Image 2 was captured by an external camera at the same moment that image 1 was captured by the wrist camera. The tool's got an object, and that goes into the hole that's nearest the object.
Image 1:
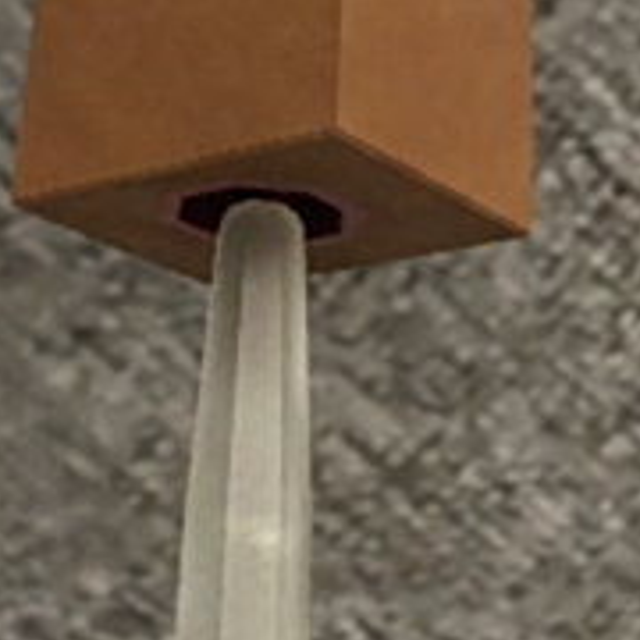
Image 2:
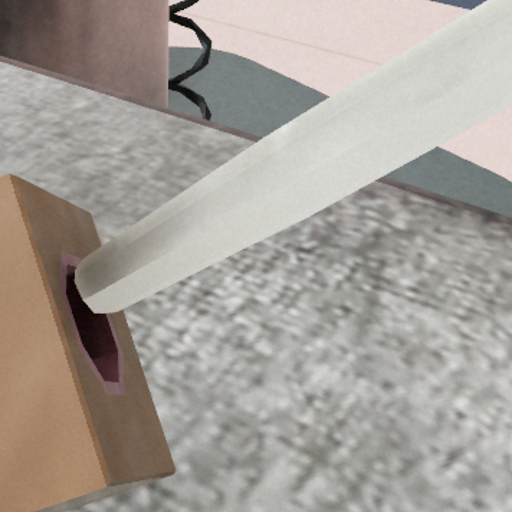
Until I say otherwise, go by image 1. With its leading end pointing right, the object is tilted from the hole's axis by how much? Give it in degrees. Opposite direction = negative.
-1
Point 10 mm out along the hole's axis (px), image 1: x=255, y=325
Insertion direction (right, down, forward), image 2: [-0.90, 0.38, 0.23]

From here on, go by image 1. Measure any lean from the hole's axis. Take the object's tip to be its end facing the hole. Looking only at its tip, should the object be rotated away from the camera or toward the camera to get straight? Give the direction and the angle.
Toward the camera, 10°

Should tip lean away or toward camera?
toward
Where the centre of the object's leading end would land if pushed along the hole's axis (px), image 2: x=75, y=297
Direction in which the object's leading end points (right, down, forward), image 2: [-0.80, 0.51, 0.30]
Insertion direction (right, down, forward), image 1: [0.06, -0.88, 0.47]
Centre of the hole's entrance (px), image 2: x=93, y=323
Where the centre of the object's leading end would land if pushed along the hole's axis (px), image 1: x=262, y=198
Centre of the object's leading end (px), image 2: x=88, y=292
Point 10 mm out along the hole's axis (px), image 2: x=168, y=294

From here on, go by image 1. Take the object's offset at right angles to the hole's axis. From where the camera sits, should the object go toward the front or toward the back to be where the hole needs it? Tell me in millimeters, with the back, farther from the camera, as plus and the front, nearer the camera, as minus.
+4.9 mm

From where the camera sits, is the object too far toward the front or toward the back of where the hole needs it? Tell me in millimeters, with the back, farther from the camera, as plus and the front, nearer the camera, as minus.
-4.9 mm
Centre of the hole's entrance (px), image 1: x=262, y=216
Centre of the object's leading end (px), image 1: x=261, y=217
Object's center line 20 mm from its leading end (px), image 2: x=230, y=209
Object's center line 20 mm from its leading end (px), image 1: x=251, y=434
